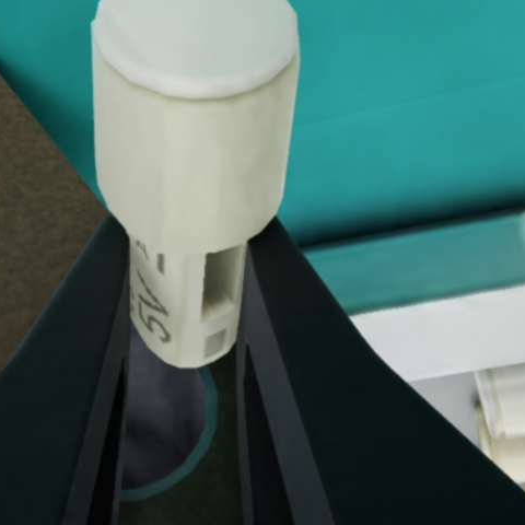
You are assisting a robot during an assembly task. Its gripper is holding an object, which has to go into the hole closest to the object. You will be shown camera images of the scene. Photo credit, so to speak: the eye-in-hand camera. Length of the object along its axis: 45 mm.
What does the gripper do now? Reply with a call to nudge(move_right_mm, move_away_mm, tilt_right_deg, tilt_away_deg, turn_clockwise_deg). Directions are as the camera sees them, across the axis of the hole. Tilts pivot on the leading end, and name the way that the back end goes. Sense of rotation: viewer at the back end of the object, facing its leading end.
nudge(-7.7, 2.2, 0, 0, 0)
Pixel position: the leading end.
[182, 316]
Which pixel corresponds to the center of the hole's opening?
[119, 404]
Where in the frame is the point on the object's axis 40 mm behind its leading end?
[195, 52]
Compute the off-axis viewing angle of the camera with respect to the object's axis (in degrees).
36°
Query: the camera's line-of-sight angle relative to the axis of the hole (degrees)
31°
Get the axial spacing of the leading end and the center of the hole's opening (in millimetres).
21.7 mm
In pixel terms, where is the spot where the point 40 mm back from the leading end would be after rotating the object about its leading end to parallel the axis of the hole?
[192, 52]
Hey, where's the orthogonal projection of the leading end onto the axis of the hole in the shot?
[117, 300]
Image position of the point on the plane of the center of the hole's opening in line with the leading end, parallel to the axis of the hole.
[178, 419]
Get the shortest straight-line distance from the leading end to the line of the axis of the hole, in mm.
8.0 mm
